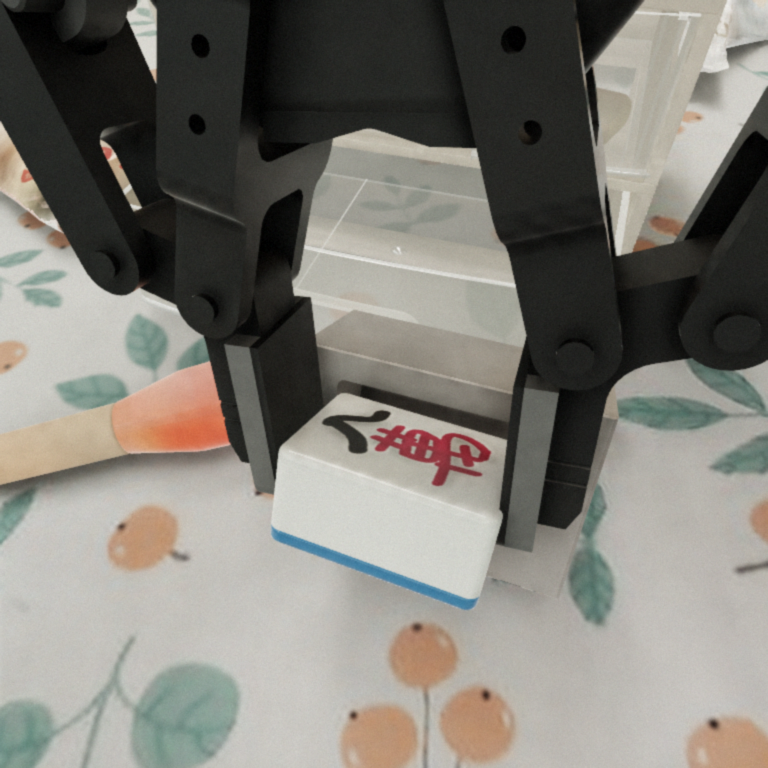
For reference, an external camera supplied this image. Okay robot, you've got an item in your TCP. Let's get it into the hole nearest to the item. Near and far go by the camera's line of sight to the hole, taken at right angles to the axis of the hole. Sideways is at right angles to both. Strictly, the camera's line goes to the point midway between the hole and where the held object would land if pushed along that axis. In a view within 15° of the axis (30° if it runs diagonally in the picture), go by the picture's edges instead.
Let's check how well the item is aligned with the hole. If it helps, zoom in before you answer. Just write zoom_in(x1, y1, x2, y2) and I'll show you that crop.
zoom_in(250, 320, 590, 660)
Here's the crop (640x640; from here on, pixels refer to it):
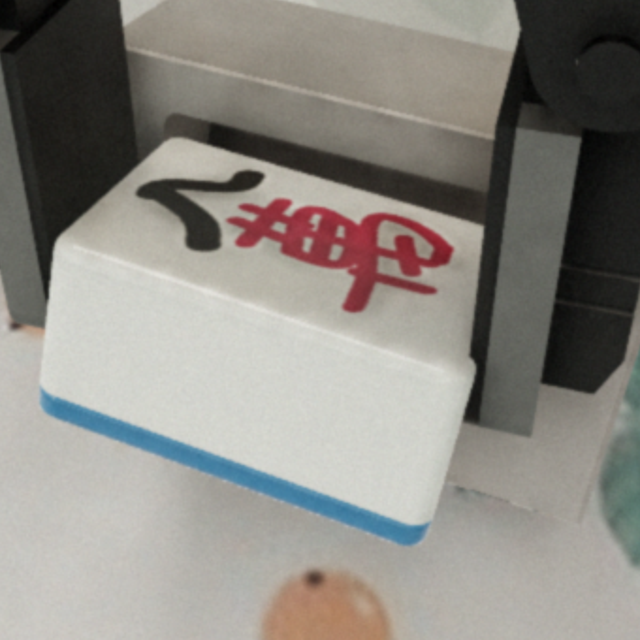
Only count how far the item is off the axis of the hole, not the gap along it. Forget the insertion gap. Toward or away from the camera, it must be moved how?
Toward the camera
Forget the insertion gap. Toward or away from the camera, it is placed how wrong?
Too far away from the camera
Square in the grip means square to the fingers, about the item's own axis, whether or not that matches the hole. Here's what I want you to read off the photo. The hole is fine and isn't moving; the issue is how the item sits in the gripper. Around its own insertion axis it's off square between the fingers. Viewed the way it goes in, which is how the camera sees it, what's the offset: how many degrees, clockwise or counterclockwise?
7 degrees clockwise
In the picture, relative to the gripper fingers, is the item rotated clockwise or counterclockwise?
It's rotated clockwise.
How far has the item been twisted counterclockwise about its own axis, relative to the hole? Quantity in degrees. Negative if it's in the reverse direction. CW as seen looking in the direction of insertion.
-1
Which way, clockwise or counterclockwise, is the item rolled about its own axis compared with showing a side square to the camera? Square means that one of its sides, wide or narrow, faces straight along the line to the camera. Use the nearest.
Counterclockwise
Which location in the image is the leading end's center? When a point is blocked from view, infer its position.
(317, 253)
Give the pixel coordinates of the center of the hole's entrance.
(319, 235)
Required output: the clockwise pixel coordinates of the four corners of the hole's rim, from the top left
(166, 110), (516, 200), (474, 361), (149, 264)
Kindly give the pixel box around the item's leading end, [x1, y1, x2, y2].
[151, 130, 508, 378]
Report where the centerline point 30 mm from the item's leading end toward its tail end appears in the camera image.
(239, 385)
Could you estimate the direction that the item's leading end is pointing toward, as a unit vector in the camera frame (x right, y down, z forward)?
[0.31, -0.33, 0.89]
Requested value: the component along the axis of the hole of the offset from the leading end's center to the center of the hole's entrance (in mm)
2 mm
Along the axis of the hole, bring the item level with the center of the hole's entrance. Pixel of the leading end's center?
(321, 246)
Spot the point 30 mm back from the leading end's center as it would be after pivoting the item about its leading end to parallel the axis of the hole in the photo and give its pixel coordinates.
(241, 390)
